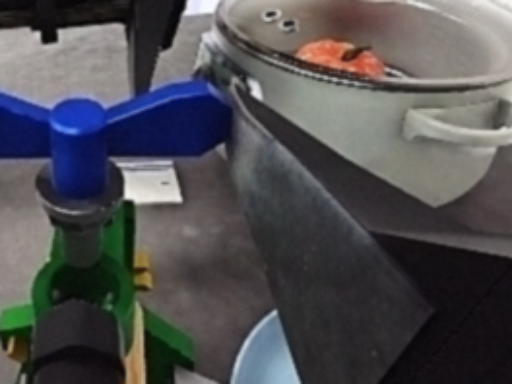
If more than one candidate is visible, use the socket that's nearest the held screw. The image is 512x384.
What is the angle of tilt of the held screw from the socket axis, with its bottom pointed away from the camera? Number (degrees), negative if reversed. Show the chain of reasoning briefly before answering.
If it were straight, the held screw would be seen about 40° from end-on
It's seen about 39° from end-on
Its back end leans 40 - 39 = 1° closer to the camera, so its bottom points farther from the camera
Final answer: 1
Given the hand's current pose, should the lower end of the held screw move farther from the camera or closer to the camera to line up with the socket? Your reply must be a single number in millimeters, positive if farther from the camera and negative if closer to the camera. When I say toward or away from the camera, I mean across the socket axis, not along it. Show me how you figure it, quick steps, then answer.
Bottom at [81, 254], socket at [82, 288]
Gap along the axis ≈ 2.9 mm
Pushed straight in, it lands at [82, 260]
Its miss has a component of 28.1 px farther from the camera
Scale that way ≈ 2.82 px/mm
Offset = 28.1 / 2.82 = 10.0 mm
Final answer: -10.0
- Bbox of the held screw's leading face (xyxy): [62, 238, 101, 271]
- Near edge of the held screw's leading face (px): [82, 271]
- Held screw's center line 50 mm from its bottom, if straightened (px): [72, 119]
